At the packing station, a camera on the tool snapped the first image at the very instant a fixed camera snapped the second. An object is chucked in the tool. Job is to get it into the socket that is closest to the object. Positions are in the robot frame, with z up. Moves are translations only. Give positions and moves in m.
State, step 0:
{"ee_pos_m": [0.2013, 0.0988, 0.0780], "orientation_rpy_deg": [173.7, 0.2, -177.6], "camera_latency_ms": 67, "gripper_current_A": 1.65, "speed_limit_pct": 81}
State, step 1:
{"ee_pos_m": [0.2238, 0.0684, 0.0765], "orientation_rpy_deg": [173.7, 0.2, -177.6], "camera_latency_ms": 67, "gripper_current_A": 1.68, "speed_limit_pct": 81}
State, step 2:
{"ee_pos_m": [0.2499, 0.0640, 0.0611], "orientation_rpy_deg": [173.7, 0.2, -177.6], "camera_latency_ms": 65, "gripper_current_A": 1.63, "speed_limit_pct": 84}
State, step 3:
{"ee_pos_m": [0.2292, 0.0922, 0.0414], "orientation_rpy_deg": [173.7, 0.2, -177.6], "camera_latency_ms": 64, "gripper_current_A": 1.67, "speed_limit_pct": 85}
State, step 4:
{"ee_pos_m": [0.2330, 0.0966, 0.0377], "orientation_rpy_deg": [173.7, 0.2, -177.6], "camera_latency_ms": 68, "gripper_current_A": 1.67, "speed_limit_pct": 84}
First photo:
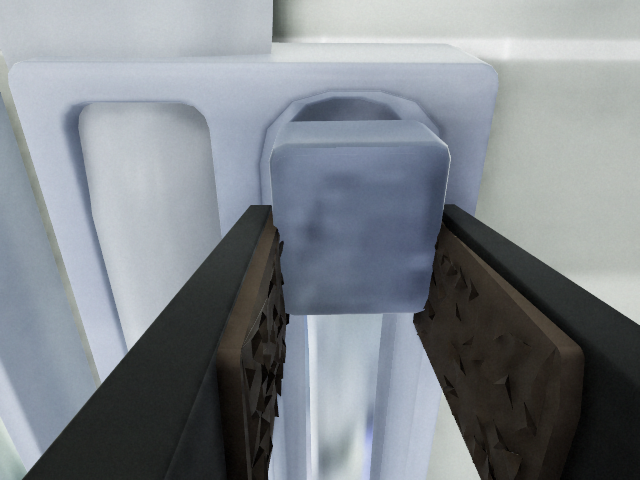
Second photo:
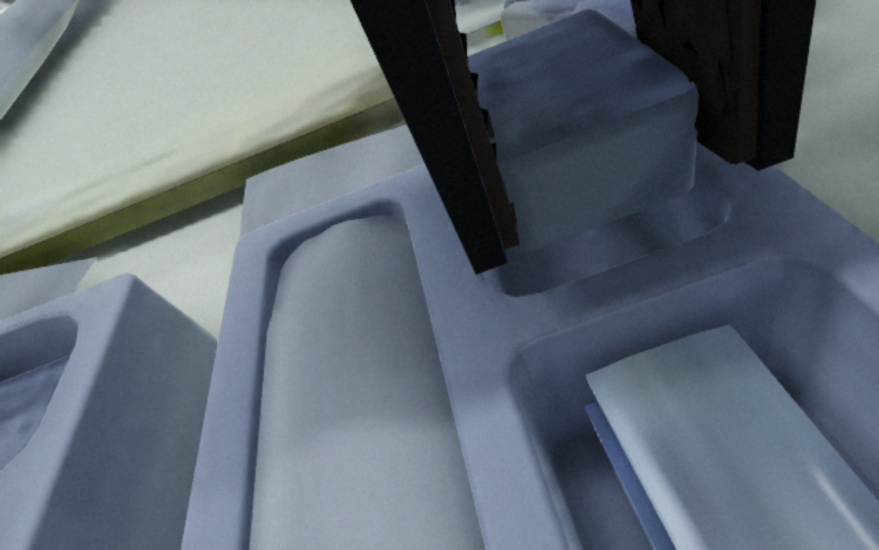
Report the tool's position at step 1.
[0.2238, 0.0684, 0.0765]
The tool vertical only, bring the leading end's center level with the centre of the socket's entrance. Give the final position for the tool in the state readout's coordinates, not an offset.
[0.2330, 0.0966, 0.0342]
